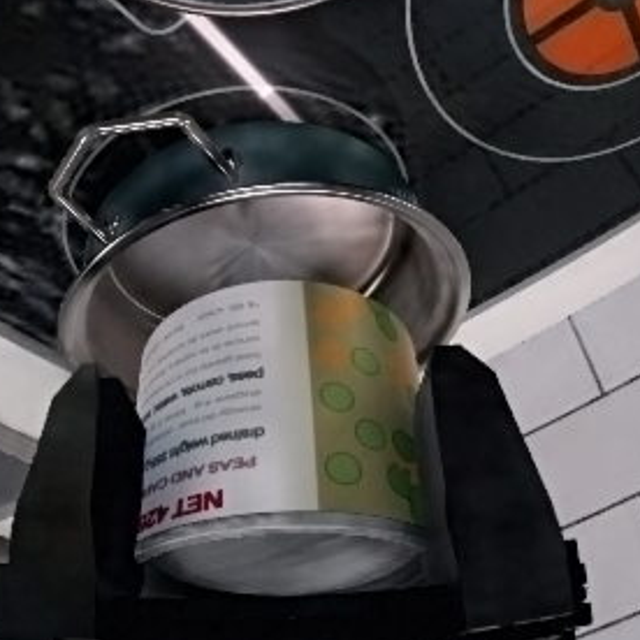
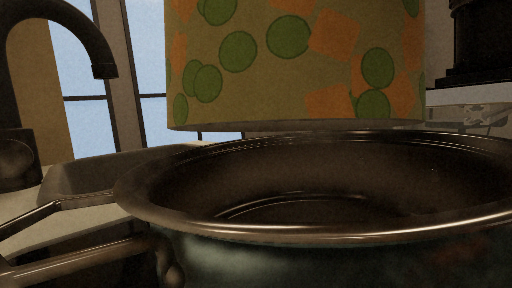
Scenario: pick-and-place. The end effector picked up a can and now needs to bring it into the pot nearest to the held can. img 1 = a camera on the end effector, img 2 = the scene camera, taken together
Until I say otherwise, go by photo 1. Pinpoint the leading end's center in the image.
(278, 373)
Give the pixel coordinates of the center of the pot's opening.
(269, 340)
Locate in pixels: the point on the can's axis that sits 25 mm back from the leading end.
(281, 464)
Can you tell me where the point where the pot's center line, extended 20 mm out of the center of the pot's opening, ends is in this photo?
(281, 412)
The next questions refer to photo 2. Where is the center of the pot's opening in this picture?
(305, 149)
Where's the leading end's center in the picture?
(288, 128)
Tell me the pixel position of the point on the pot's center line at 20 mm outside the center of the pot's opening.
(300, 79)
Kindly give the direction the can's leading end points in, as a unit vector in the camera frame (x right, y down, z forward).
[0.02, 1.00, 0.02]
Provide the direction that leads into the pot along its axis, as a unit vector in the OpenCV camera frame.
[0.09, 0.99, 0.13]
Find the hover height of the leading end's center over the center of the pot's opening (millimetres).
6.6 mm
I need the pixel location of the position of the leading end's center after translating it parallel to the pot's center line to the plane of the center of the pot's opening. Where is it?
(289, 151)
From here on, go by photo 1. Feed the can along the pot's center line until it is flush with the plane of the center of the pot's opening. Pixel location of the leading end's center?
(274, 350)
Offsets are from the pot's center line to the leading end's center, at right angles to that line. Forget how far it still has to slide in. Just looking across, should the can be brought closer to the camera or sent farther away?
closer
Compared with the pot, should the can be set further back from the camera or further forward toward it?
Further forward
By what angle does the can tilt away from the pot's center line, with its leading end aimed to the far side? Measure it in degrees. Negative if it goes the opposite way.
+5
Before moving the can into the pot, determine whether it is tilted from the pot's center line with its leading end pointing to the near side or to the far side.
far side
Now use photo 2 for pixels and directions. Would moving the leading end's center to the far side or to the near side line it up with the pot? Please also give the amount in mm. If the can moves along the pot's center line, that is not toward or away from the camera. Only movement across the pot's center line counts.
far side, 2.2 mm
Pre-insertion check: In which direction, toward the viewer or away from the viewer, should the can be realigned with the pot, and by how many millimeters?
Away from the viewer, 2.2 mm
